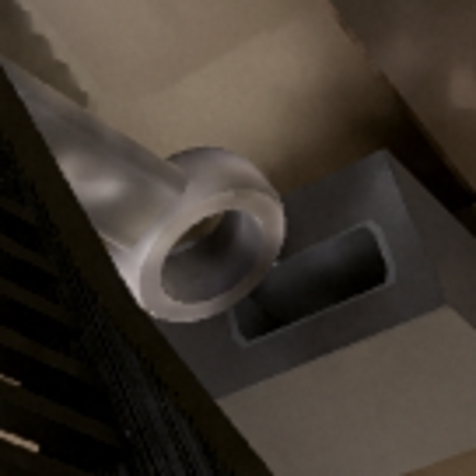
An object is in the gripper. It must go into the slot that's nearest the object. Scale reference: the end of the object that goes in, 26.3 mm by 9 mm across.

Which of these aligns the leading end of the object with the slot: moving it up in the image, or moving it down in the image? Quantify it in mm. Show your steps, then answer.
Leading end at [246, 261], slot at [306, 283]
Gap along the axis ≈ 15.5 mm
Pushed straight in, it lands at [298, 304]
Its miss has a component of 20.8 px down in the image
Scale that way ≈ 6.34 px/mm
Offset = 20.8 / 6.34 = 3.3 mm
=> up, 3.3 mm
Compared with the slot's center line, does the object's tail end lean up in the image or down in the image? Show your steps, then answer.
Leading end at [246, 261]
30 mm back along its center line: [127, 194]
If it were straight, that would be at [133, 168]
The difference has a component of 23.1 px down in the image
At about 7.17 px/mm, that's 23.1 / 7.17 = 3.2 mm
Its tail end leans asin(3.2 / 30) = 6° that way, so its leading end points up in the image
=> down
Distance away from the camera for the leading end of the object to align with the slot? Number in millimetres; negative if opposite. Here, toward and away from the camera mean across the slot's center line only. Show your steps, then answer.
Leading end at [246, 261], slot at [306, 283]
Gap along the axis ≈ 15.5 mm
Pushed straight in, it lands at [298, 304]
Its miss has a component of 4.8 px closer to the camera
Scale that way ≈ 5.81 px/mm
Offset = 4.8 / 5.81 = 0.8 mm
=> +0.8
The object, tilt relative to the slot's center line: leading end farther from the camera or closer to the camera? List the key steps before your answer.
Leading end at [246, 261]
30 mm back along its center line: [127, 194]
If it were straight, that would be at [133, 168]
The difference has a component of 9.5 px closer to the camera
At about 5.38 px/mm, that's 9.5 / 5.38 = 1.8 mm
Its tail end leans asin(1.8 / 30) = 3° that way, so its leading end points farther from the camera
=> farther
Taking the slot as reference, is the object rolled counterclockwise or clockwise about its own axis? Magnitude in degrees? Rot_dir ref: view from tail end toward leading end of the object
counterclockwise, 20°
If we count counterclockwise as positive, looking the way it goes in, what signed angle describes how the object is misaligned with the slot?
20°
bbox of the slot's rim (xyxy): [228, 222, 392, 344]
